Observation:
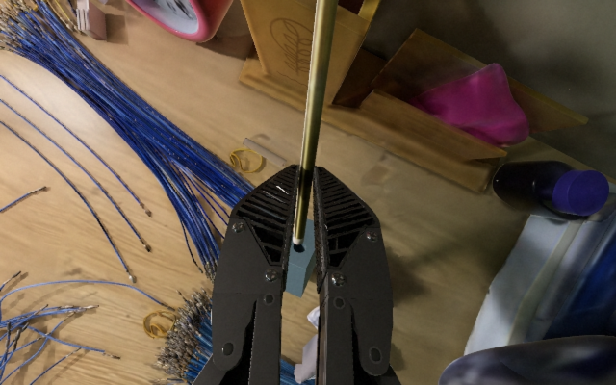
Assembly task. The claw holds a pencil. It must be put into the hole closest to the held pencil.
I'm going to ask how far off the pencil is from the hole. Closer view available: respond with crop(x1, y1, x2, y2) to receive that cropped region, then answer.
crop(240, 200, 340, 300)
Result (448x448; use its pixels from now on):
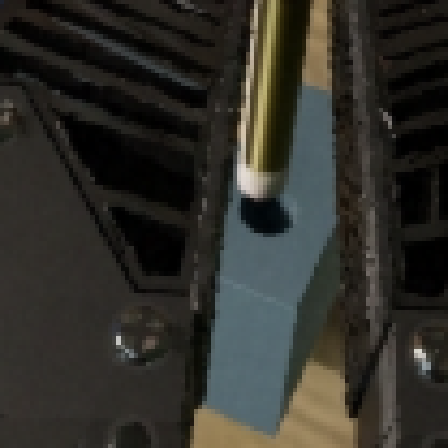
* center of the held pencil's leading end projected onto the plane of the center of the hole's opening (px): [258, 217]
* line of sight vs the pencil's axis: 42 degrees
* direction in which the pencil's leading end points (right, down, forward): [-0.11, 0.81, 0.57]
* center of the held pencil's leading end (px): [262, 183]

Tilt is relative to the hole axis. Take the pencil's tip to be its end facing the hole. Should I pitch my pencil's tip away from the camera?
Yes.
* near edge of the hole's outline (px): [265, 235]
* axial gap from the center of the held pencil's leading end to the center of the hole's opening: 9 mm
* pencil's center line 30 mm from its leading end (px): [278, 52]

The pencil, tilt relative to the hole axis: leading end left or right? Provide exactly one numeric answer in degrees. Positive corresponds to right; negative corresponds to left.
0
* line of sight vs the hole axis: 37 degrees
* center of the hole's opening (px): [268, 210]
